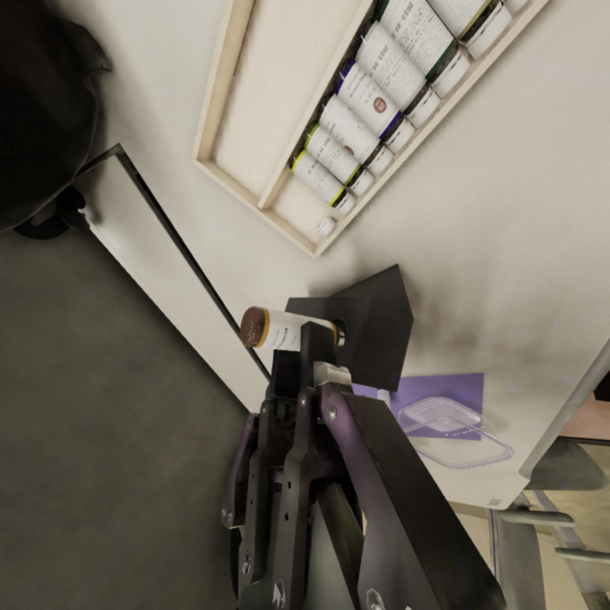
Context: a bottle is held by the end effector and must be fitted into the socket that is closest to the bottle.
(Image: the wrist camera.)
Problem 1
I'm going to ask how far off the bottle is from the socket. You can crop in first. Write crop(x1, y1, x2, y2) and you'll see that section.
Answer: crop(230, 210, 450, 430)
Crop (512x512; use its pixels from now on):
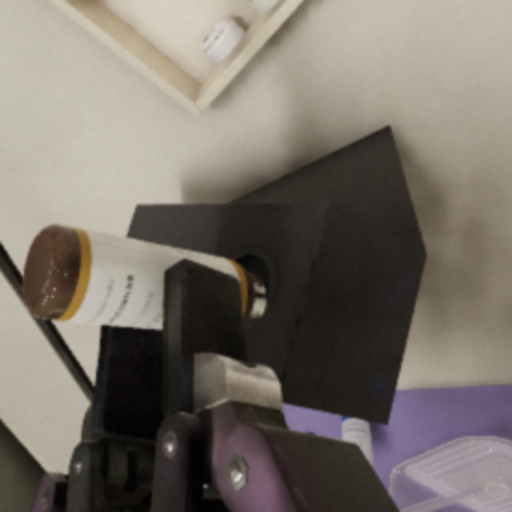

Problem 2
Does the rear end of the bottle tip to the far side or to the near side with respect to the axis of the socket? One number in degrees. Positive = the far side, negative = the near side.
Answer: -5

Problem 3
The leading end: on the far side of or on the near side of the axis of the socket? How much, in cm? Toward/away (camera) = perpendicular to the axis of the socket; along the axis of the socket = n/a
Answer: 1.70 cm to the near side

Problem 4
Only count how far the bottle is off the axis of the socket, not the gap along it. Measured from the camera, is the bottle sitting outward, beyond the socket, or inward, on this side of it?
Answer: Inward

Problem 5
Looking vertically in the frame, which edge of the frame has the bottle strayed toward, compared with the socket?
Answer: The bottom edge

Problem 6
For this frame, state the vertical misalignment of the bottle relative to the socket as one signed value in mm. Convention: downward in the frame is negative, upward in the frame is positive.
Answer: -3.3 mm

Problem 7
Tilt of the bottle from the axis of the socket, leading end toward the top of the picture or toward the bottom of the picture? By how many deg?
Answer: 7° up

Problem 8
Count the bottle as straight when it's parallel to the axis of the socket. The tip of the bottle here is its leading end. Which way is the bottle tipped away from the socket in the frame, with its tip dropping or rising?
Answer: rising

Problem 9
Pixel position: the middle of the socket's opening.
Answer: (243, 288)

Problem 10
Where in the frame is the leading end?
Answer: (245, 299)

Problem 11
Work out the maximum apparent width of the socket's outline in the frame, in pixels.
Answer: 73

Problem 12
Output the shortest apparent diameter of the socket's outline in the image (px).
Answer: 47

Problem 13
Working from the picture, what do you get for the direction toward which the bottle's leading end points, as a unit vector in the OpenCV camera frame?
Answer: [0.79, 0.20, 0.58]

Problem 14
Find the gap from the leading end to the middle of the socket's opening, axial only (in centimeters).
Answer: 1.19

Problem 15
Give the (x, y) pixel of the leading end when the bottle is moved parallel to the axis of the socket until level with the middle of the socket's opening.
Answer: (270, 308)
